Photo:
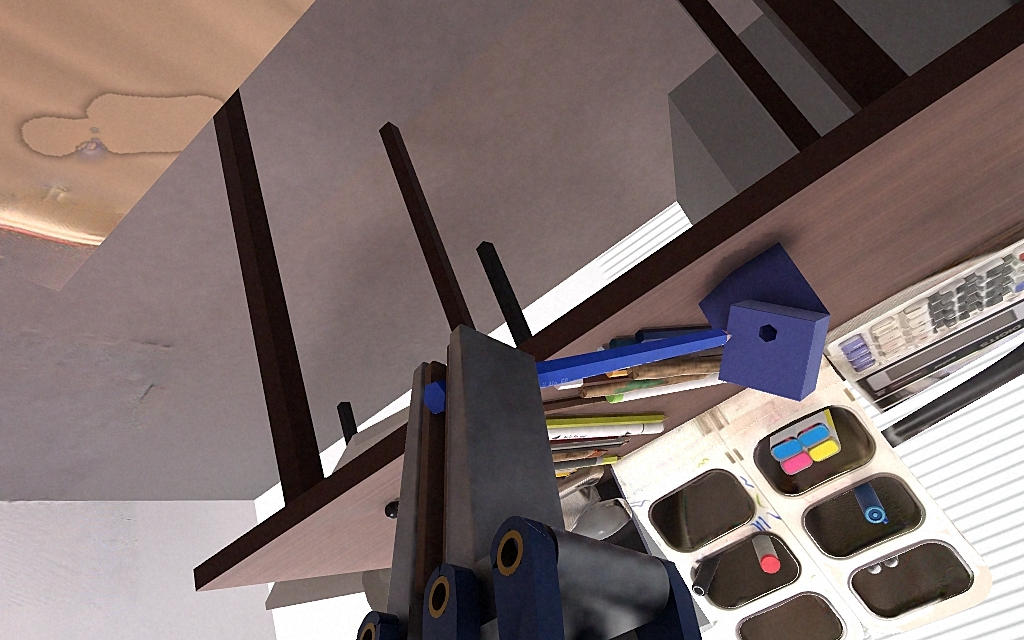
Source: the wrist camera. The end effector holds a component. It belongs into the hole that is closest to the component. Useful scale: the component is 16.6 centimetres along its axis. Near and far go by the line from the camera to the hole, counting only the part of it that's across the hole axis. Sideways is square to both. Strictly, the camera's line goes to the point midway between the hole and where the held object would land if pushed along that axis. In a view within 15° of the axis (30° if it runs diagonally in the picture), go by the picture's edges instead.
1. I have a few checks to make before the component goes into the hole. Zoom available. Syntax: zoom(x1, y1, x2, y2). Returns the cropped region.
zoom(690, 260, 800, 370)
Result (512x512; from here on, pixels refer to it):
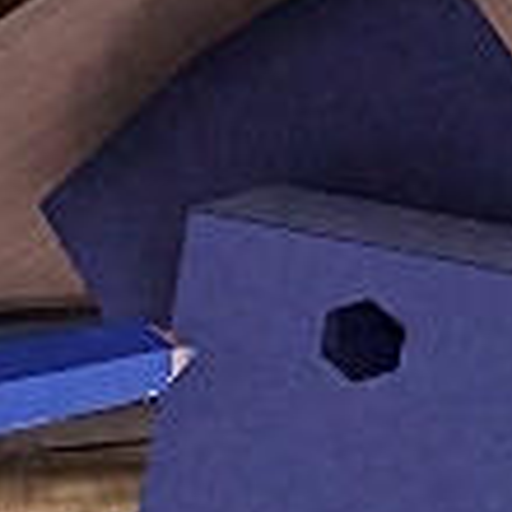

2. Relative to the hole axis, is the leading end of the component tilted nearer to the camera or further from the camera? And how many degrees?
1 degree nearer

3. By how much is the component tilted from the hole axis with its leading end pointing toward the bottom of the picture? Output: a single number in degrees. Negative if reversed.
3

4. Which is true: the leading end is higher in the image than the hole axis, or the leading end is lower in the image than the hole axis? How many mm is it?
5.1 mm higher

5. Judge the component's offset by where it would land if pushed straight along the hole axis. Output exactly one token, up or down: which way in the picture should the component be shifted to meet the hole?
down

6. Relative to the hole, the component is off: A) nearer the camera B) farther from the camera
B

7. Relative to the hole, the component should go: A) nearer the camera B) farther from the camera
A

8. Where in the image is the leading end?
[189, 348]

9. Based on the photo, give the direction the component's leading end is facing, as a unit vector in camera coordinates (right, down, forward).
[0.65, -0.07, 0.76]

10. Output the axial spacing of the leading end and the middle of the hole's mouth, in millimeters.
31.4

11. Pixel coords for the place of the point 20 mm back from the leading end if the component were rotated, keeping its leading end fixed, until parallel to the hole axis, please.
[104, 380]

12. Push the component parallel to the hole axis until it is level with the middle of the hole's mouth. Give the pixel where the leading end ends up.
[304, 305]
